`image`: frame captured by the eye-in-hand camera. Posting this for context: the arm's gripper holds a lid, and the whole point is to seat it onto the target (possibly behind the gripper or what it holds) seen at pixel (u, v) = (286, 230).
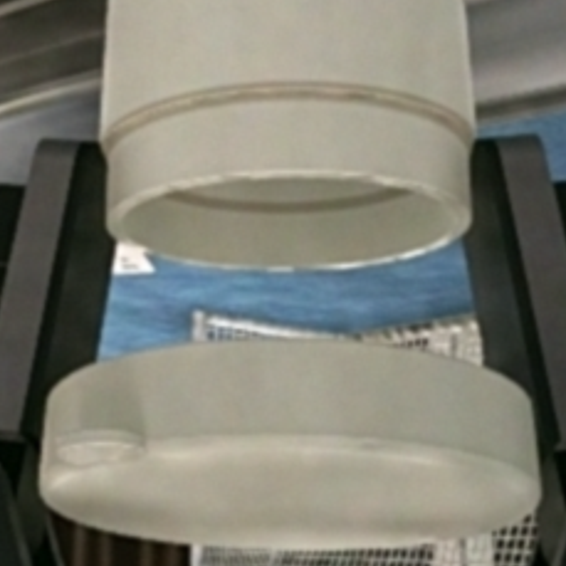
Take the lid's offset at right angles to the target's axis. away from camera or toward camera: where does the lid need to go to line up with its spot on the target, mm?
away from camera, 8 mm
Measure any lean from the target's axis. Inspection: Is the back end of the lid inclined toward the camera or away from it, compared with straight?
The back end is inclined 10.4° toward the camera.
